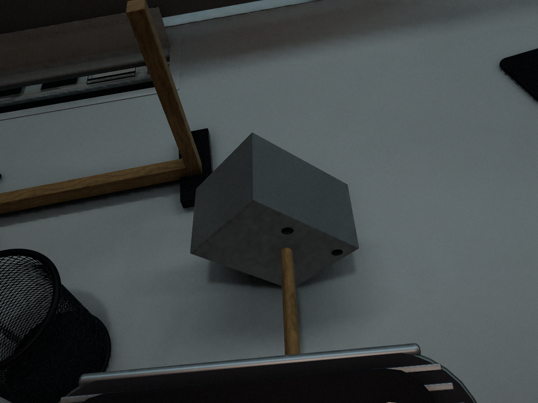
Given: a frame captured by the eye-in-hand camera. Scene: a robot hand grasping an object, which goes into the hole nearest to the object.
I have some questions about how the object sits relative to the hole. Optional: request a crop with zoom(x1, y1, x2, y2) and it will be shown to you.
zoom(250, 200, 350, 300)
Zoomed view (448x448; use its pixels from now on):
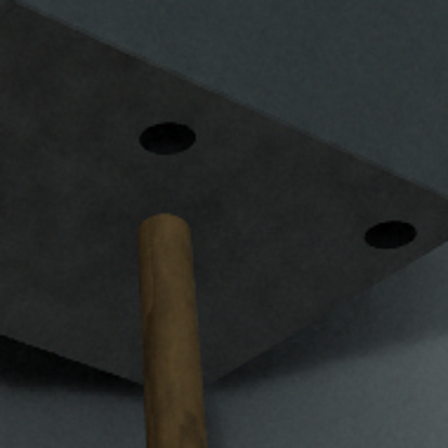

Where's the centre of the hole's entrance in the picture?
[167, 138]

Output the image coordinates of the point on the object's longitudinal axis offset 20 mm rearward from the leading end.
[169, 319]

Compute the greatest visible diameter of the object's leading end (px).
54

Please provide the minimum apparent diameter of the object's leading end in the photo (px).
42

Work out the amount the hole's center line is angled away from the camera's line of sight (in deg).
55

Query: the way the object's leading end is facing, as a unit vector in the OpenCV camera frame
[-0.01, -0.54, 0.84]

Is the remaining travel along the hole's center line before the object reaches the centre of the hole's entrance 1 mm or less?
no

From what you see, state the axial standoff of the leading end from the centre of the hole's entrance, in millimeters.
18

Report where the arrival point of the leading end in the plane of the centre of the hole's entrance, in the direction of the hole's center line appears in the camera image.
[157, 129]

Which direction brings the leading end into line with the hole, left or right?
right

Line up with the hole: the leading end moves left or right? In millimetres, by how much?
1 mm right

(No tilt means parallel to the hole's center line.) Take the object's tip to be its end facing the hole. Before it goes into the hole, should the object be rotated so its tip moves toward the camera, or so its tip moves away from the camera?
It should be rotated so its tip moves toward the camera.

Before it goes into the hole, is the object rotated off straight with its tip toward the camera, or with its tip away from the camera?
It's rotated with its tip away from the camera.

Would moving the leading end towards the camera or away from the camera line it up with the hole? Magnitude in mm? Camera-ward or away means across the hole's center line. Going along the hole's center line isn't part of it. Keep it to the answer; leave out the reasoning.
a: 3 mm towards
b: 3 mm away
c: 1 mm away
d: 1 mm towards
b

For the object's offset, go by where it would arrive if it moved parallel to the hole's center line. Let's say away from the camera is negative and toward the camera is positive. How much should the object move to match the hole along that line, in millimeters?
-3 mm
